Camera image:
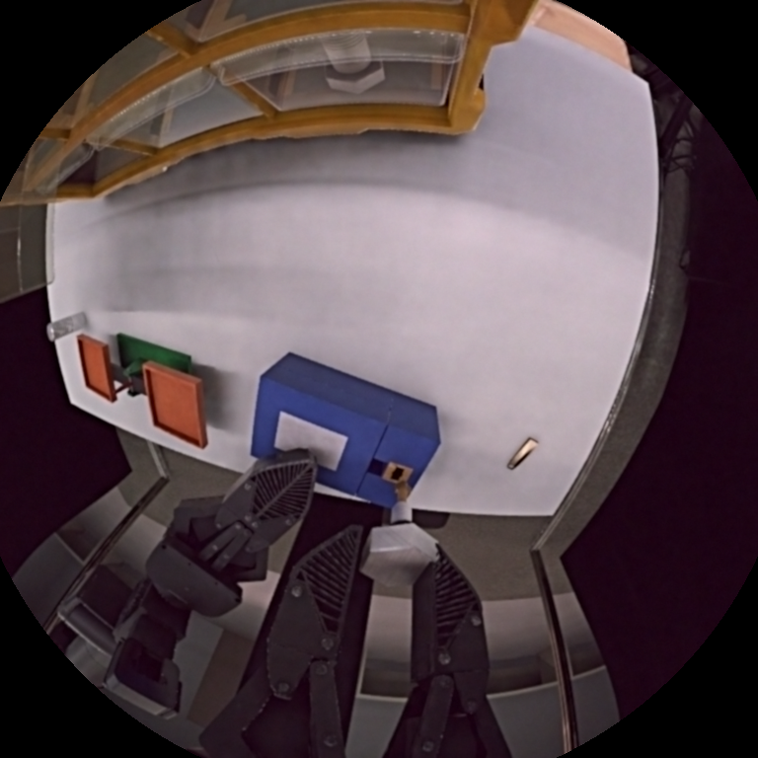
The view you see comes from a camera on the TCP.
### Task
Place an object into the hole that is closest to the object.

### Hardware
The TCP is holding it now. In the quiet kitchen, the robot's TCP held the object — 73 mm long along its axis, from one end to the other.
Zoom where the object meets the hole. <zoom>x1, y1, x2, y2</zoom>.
<zoom>370, 460, 470, 560</zoom>
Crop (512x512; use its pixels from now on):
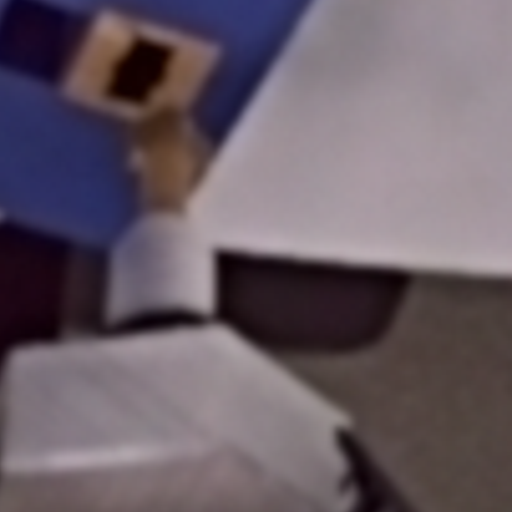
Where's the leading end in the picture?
(168, 111)
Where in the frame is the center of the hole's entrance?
(139, 74)
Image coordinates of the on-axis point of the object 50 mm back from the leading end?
(156, 392)
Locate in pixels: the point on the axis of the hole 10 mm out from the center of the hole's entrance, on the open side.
(134, 122)
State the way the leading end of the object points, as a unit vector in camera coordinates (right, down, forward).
[0.09, -0.32, 0.94]
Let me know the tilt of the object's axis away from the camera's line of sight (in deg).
39°
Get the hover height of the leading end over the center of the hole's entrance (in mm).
11.4 mm
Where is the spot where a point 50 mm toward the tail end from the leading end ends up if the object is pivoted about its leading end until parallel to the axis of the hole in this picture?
(145, 413)
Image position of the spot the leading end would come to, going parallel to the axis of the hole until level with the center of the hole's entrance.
(172, 56)
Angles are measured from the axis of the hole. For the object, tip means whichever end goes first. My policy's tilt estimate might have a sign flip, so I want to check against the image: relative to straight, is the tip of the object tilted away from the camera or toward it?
The tip is tilted away from the camera.
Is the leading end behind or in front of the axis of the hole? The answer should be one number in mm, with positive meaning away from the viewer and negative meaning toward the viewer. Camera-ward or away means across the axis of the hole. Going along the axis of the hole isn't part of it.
-3.8
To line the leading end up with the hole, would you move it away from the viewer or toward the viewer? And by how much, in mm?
Away, 3.8 mm
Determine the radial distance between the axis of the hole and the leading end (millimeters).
5.8 mm
